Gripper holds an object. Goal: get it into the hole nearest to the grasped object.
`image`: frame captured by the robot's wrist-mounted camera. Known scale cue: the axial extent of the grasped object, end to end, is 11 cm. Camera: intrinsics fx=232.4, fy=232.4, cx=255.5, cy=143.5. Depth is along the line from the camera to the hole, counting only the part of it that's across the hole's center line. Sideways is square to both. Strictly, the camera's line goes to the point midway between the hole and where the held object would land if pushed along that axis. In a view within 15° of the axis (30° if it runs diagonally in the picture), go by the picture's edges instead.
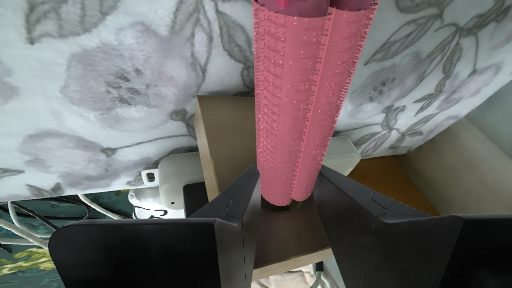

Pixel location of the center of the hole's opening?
(277,187)
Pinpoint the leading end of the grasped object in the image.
(285,182)
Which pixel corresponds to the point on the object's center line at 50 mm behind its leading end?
(296,106)
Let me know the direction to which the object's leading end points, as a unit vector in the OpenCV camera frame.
[0.02, 0.63, 0.78]
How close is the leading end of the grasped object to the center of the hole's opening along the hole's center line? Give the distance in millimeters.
6.0 mm
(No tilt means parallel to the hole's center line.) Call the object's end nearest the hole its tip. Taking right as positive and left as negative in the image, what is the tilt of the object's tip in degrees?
12°
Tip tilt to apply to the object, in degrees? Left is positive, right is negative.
+12°
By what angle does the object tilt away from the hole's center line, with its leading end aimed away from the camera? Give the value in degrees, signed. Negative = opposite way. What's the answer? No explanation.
12
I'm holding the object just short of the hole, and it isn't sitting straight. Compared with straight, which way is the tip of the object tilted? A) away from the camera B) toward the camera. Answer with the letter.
A
